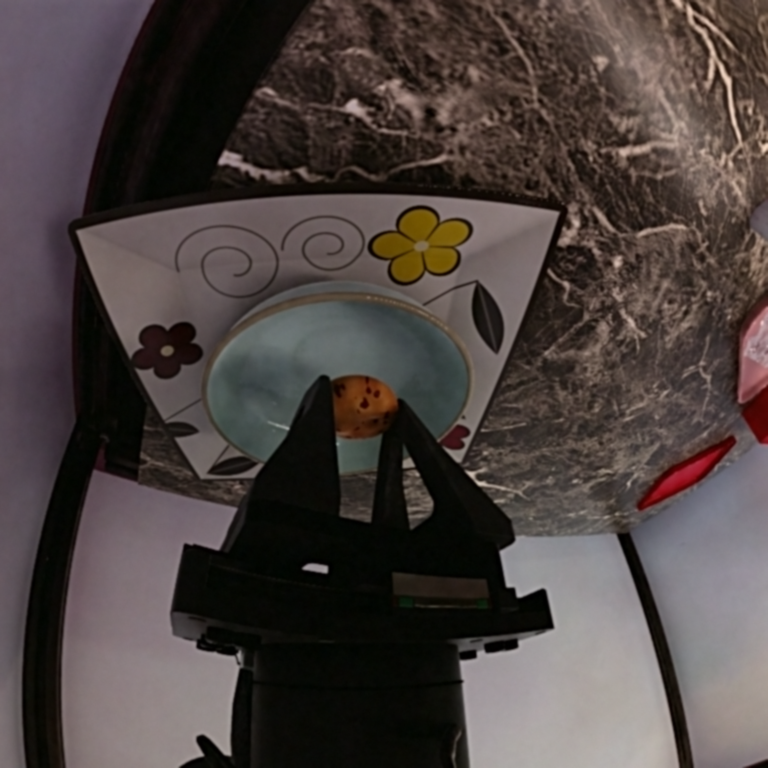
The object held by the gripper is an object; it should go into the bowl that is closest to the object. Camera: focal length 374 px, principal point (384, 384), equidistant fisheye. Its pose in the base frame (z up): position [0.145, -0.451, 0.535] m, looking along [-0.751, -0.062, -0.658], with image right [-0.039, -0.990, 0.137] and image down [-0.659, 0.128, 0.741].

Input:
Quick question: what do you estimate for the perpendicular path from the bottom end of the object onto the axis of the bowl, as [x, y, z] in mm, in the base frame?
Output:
[-6.6, 7.9, 0.0]
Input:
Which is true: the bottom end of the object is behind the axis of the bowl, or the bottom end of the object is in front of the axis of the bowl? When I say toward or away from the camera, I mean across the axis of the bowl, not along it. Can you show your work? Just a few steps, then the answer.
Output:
Leading end at (355, 403), bowl at (339, 411)
Gap along the axis ≈ 2.2 mm
Pushed straight in, it lands at (355, 399)
Its miss has a component of 9.9 px toward the viewer
Scale that way ≈ 1.41 px/mm
Offset = 9.9 / 1.41 = 7.0 mm
Final answer: in front
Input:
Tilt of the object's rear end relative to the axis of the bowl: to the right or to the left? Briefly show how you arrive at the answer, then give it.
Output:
Leading end at (355, 403)
10 mm back along its center line: (355, 420)
If it were straight, that would be at (358, 422)
The difference has a component of 2.3 px to the left
At about 2.42 px/mm, that's 2.3 / 2.42 = 1.0 mm
Its rear end leans asin(1.0 / 10) = 6° that way, so its leading end points to the right
Final answer: left
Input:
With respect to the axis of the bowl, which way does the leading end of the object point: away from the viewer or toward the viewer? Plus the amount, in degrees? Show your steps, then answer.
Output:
If it were straight, the object would be seen about 51° from end-on
It's seen about 46° from end-on
Its rear end leans 51 - 46 = 5° toward the viewer, so its leading end points away from the viewer
Final answer: 5° away
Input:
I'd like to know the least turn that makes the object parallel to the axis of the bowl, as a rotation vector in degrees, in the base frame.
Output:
[5, -5, 0]
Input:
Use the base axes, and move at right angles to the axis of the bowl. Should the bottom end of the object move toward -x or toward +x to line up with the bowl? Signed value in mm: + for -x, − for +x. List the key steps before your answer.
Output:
Move to the right ≈ -7.5 mm, along [-0.05, -1.00, 0.00]
Move away from the viewer ≈ 7.0 mm, along [-1.00, 0.05, 0.00]
x: -7.5 × -0.05 + 7.0 × -1.0 = -6.6 mm
Final answer: 6.6
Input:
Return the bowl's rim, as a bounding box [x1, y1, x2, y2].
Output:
[206, 302, 468, 474]
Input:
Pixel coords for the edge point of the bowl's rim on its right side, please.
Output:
(466, 398)
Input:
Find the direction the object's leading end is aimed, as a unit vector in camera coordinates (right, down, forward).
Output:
[-0.04, -0.68, 0.73]
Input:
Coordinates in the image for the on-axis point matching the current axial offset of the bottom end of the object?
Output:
(339, 414)
